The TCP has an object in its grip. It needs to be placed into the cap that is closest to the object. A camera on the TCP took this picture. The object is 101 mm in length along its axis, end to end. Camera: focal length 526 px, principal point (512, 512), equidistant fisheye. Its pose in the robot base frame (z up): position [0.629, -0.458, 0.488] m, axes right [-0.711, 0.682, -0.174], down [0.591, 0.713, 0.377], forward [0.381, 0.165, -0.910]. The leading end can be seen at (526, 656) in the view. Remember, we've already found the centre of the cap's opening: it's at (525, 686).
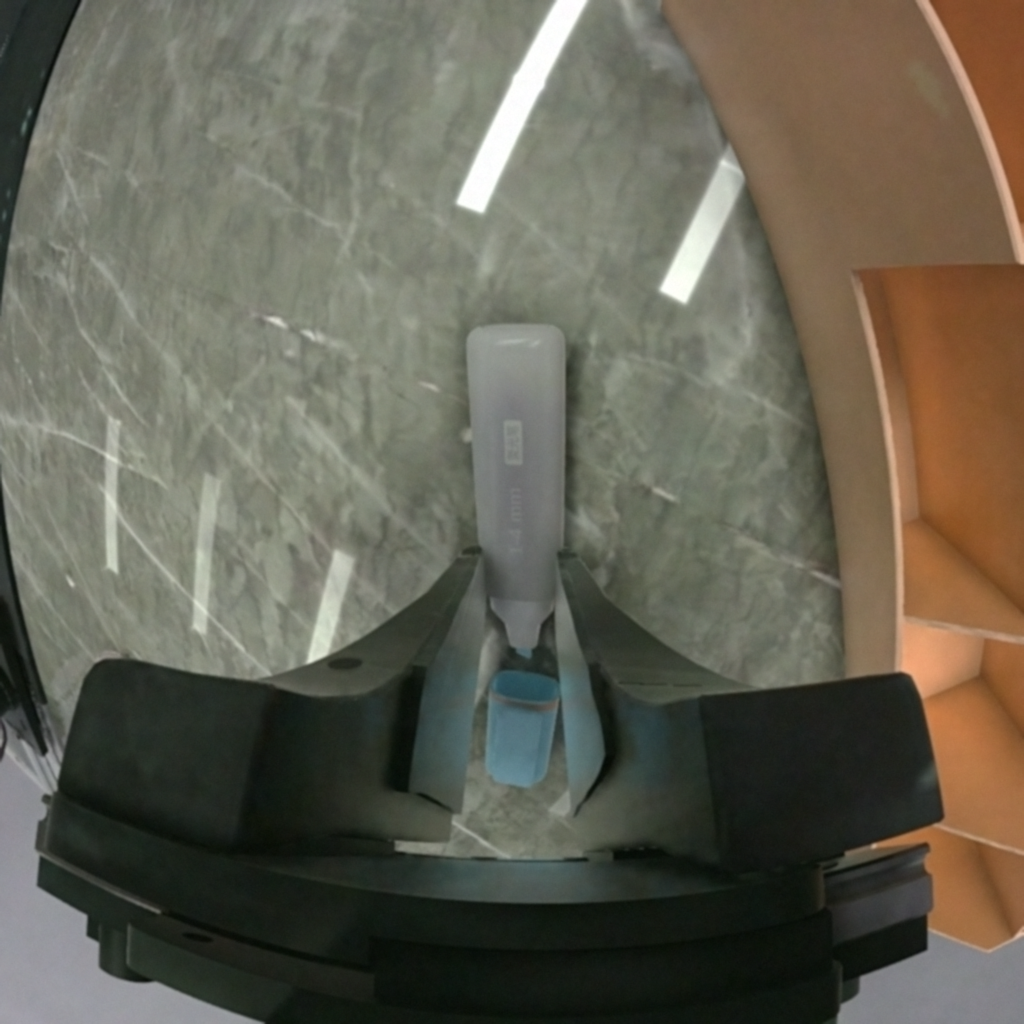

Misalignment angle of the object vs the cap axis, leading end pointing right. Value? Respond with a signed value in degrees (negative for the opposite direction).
5

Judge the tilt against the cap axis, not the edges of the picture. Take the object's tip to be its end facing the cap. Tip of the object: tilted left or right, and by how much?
Right by 5°

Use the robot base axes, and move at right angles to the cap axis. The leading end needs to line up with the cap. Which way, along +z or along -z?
+z

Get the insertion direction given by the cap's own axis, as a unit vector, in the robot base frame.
[0.74, 0.68, 0.00]

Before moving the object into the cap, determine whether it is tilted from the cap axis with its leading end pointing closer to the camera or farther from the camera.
farther

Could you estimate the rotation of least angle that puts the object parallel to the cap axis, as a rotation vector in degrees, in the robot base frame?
[4, -4, -5]

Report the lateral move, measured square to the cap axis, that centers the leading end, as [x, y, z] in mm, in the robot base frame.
[-0.6, 0.6, 2.3]

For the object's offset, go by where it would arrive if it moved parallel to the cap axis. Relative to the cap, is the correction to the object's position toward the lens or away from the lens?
Toward the lens

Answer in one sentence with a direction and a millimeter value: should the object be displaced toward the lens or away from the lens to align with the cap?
It should be displaced 2.3 mm toward the lens.
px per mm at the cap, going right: 3.0
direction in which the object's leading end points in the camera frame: [0.03, 0.89, 0.46]
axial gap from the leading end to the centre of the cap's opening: 11.2 mm
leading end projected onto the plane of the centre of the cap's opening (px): (523, 682)
